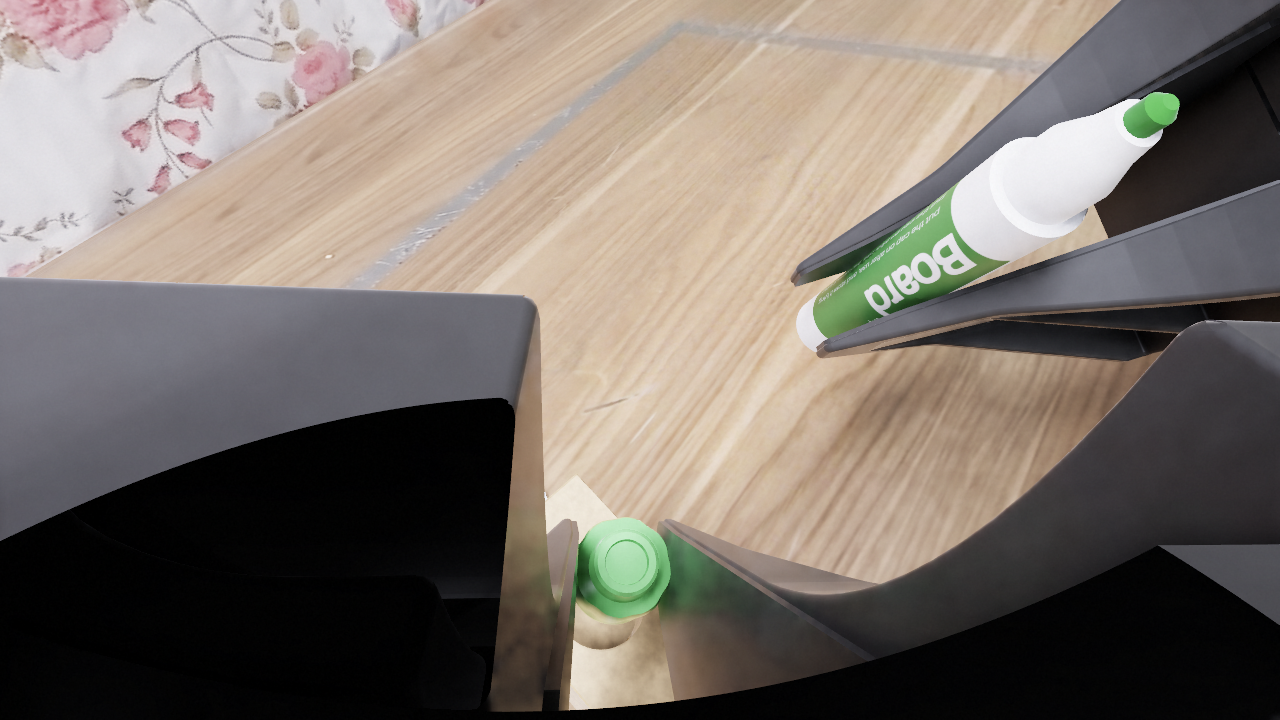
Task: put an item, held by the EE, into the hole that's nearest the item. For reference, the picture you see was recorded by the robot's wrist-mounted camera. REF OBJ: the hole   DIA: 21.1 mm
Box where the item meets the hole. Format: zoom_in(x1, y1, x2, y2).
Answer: zoom_in(470, 480, 670, 680)
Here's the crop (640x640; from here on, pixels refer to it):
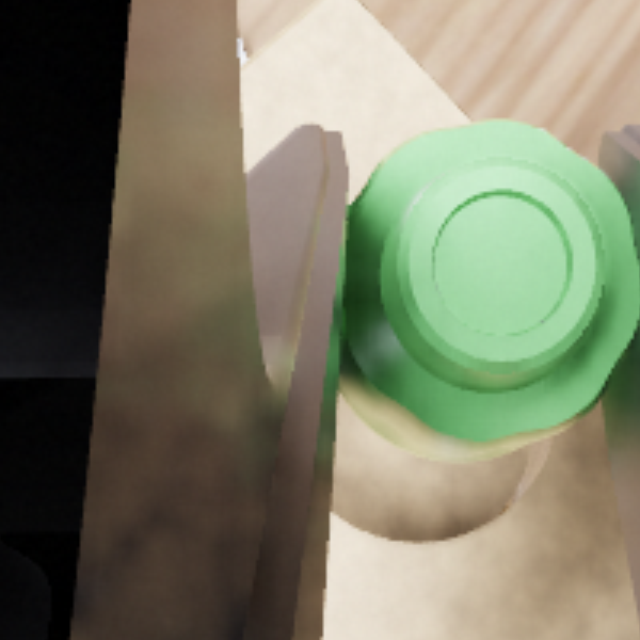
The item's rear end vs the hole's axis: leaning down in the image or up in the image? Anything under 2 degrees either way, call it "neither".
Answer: down
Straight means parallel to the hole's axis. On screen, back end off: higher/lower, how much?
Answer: Lower, 5.1°
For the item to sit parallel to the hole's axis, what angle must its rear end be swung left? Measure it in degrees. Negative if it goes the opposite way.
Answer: -1.3
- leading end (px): (459, 311)
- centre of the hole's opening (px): (420, 388)
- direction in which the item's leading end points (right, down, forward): [-0.11, 0.39, 0.92]
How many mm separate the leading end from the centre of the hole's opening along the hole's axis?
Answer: Hard to tell from nearly end-on: roughly 23 to 41 mm. A side view would help.
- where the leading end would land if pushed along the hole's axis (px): (416, 388)
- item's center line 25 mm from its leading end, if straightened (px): (509, 223)
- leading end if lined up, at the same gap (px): (463, 312)
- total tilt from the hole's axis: 5.3 degrees
